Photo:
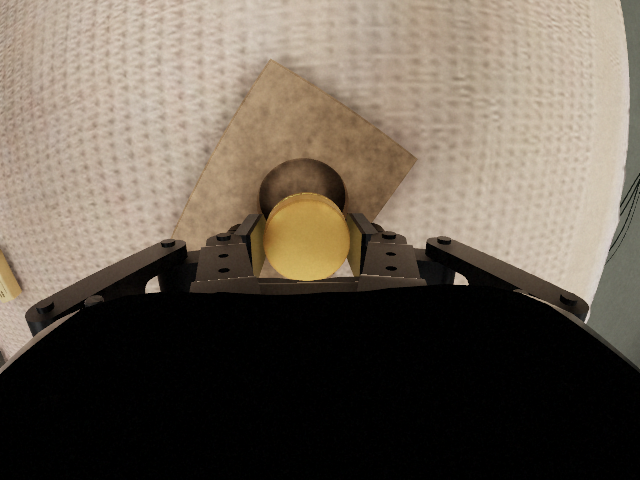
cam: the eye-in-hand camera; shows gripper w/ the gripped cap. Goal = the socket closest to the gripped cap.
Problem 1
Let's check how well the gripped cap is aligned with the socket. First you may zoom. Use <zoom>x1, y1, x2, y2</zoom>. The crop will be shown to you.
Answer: <zoom>230, 150, 440, 360</zoom>
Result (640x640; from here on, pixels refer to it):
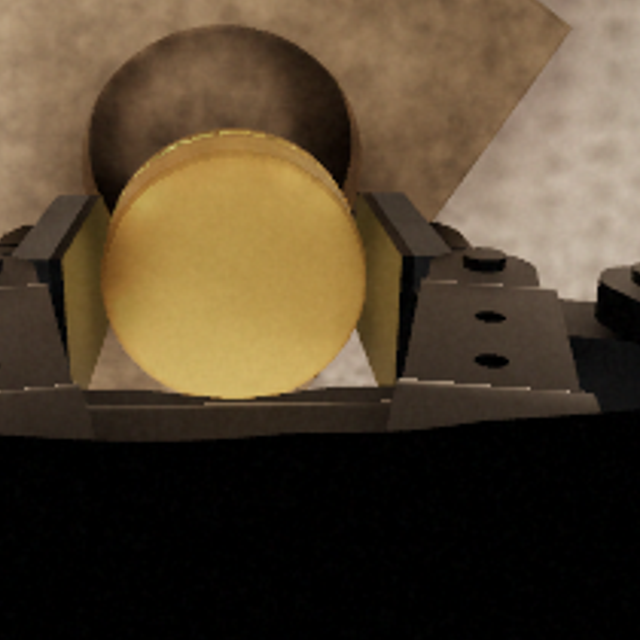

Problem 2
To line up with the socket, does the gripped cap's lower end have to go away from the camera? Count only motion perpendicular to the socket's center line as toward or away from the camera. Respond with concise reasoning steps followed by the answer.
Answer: Leading end at (231, 249), socket at (222, 165)
Gap along the axis ≈ 3.6 mm
Pushed straight in, it lands at (230, 241)
Its miss has a component of 76.5 px away from the camera
Scale that way ≈ 5.82 px/mm
Offset = 76.5 / 5.82 = 13.1 mm
So: No

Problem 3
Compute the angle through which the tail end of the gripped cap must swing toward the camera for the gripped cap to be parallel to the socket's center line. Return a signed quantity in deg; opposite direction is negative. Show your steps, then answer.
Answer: Leading end at (231, 249)
10 mm back along its center line: (233, 268)
If it were straight, that would be at (233, 273)
The difference has a component of 4.4 px toward the camera
At about 6.08 px/mm, that's 4.4 / 6.08 = 0.7 mm
Its tail end leans asin(0.7 / 10) = 4° that way, so its leading end points away from the camera
So: -4

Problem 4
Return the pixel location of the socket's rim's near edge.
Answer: (210, 25)

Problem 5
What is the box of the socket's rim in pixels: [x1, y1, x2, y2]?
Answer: [81, 24, 361, 295]

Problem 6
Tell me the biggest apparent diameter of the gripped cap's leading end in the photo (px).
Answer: 245 px

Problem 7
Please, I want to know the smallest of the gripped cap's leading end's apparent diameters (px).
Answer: 233 px

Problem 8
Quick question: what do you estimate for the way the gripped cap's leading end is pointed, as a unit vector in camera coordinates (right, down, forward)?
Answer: [-0.07, -0.32, 0.95]

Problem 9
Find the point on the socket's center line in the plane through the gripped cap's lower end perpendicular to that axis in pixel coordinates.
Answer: (222, 171)

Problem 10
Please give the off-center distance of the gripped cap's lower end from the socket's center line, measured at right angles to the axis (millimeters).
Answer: 13.2 mm
